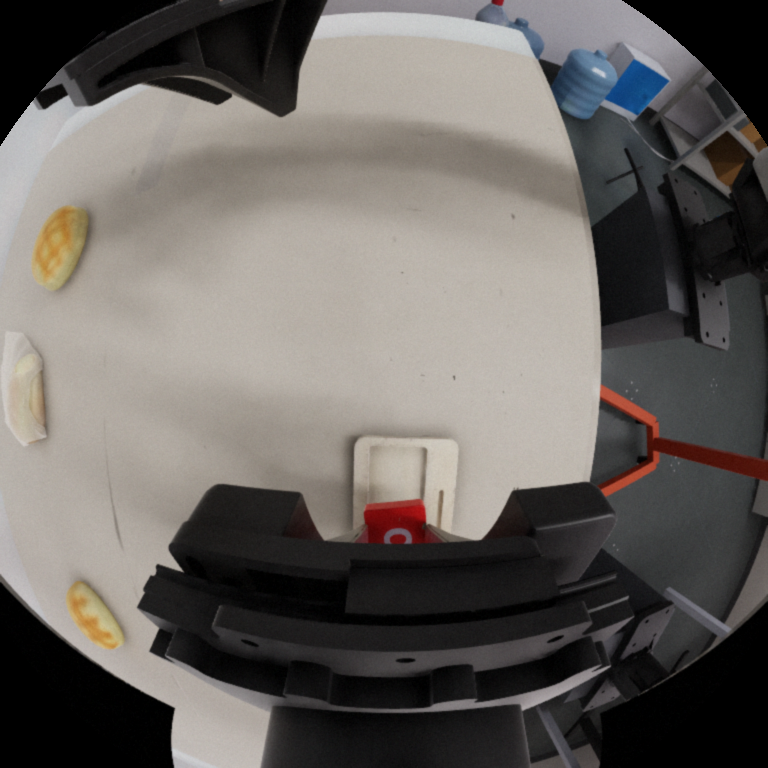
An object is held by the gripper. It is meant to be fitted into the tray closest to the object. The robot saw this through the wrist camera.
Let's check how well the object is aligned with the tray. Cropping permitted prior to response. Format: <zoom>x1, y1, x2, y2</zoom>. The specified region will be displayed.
<zoom>310, 420, 520, 630</zoom>
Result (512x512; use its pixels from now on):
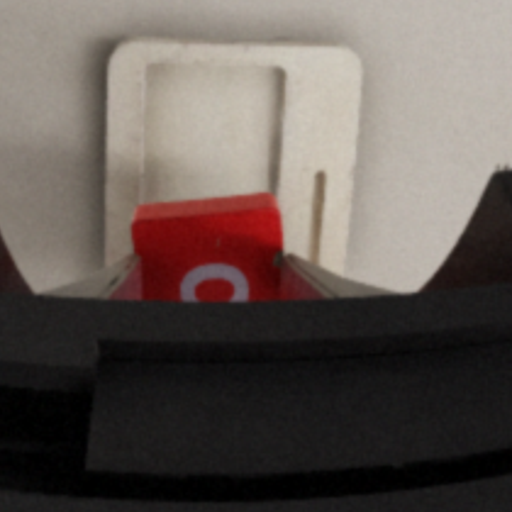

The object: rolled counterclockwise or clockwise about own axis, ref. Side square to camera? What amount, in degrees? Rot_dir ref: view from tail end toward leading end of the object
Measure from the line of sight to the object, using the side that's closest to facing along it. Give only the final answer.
Counterclockwise, 4 deg

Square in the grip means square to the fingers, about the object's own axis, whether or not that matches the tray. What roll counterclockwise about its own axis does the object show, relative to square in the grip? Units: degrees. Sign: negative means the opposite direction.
6

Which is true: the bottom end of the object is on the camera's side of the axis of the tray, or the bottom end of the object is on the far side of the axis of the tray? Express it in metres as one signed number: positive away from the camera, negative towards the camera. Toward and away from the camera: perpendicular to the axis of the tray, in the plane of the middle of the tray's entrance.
0.0070

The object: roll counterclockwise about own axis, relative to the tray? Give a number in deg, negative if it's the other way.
8

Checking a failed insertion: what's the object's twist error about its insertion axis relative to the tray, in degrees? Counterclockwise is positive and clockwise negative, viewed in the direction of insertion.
8°

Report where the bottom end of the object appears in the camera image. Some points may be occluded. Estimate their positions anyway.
(211, 261)

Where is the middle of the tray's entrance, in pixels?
(209, 199)

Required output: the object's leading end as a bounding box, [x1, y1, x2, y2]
[132, 190, 286, 325]

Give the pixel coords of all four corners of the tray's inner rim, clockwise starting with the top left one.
(143, 61), (287, 66), (269, 317), (137, 314)

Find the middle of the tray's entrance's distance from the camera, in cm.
19.2 cm

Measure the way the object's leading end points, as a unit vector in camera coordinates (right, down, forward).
[0.03, -0.01, 1.00]

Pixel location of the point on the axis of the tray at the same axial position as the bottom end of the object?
(211, 234)

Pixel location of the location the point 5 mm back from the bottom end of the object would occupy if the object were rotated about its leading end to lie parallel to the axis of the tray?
(212, 271)

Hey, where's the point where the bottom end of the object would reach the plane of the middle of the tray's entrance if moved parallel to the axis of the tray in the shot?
(210, 224)
